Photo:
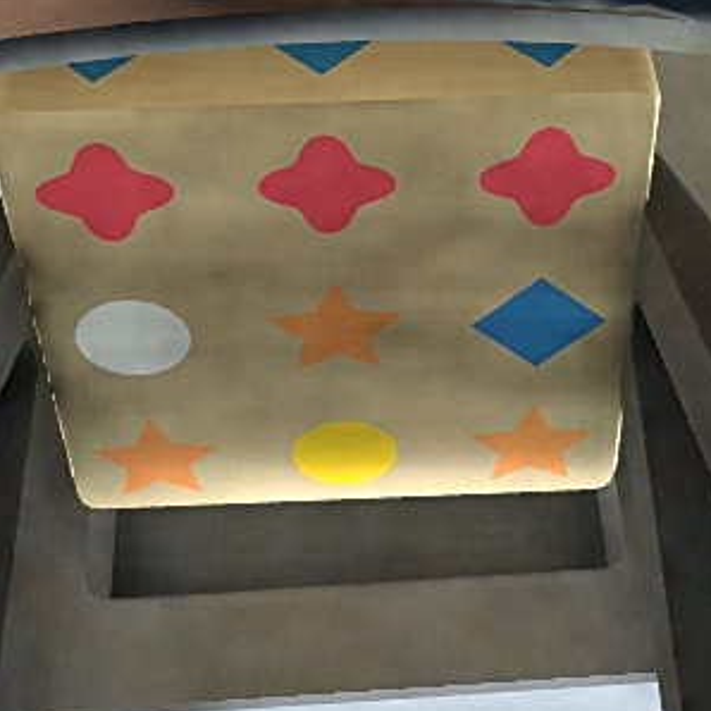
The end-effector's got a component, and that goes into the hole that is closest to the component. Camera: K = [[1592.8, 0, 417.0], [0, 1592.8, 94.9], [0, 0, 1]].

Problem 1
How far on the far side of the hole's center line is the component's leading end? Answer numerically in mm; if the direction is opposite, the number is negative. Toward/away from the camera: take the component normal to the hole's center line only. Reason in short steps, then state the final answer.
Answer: Leading end at (346, 304), hole at (348, 351)
Gap along the axis ≈ 5.3 mm
Pushed straight in, it lands at (348, 329)
Its miss has a component of 22.1 px farther from the camera
Scale that way ≈ 7.14 px/mm
Offset = 22.1 / 7.14 = 3.1 mm
Final answer: 3.1

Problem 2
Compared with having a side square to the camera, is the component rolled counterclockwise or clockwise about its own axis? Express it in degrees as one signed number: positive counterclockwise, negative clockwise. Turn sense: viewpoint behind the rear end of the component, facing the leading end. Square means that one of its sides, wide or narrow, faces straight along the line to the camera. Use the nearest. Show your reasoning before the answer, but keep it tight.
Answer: Across its leading end, its midline runs from (108, 312) to (582, 295)
Square to the camera, that would run from (108, 319) to (581, 288)
So it's rolled about 2° clockwise
Final answer: -2

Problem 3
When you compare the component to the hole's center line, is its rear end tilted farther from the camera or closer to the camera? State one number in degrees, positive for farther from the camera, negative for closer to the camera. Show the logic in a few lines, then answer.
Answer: Leading end at (346, 304)
30 mm back along its center line: (335, 111)
If it were straight, that would be at (332, 137)
The difference has a component of 26.7 px farther from the camera
At about 7.31 px/mm, that's 26.7 / 7.31 = 3.7 mm
Its rear end leans asin(3.7 / 30) = 7° that way, so its leading end points closer to the camera
Final answer: 7
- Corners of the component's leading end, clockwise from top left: (131, 150), (557, 135), (613, 494), (80, 516)
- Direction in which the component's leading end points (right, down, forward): [0.01, 0.75, 0.66]
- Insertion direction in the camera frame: [0.01, 0.67, 0.74]
